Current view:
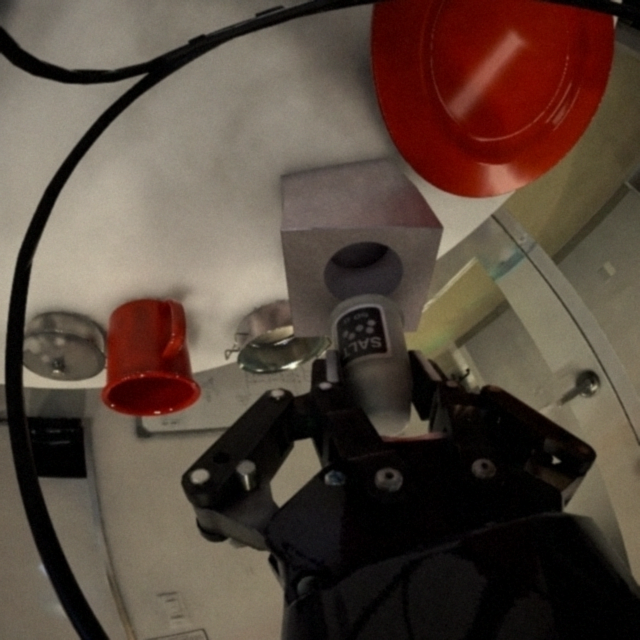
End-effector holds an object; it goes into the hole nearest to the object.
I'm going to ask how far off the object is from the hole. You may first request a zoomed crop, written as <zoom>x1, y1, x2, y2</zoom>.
<zoom>180, 140, 540, 500</zoom>
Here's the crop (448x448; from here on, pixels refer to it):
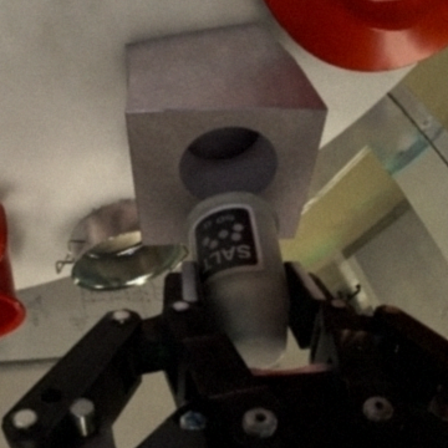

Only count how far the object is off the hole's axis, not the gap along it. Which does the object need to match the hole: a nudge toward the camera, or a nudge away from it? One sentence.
It needs a nudge toward the camera.

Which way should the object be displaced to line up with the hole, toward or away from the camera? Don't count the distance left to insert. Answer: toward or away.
toward

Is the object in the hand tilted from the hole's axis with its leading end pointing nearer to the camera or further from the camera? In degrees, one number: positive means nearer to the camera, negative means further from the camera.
-5.0

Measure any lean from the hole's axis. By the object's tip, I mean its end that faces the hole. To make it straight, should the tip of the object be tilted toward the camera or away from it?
The tip should be tilted 5.0° toward the camera.
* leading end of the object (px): [231, 227]
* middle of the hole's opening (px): [229, 168]
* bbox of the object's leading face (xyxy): [184, 189, 277, 259]
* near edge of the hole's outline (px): [221, 127]
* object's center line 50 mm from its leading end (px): [244, 312]
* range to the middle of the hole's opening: 18.8 cm
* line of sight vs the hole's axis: 39.9°
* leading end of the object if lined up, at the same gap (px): [233, 192]
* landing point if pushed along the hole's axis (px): [227, 203]
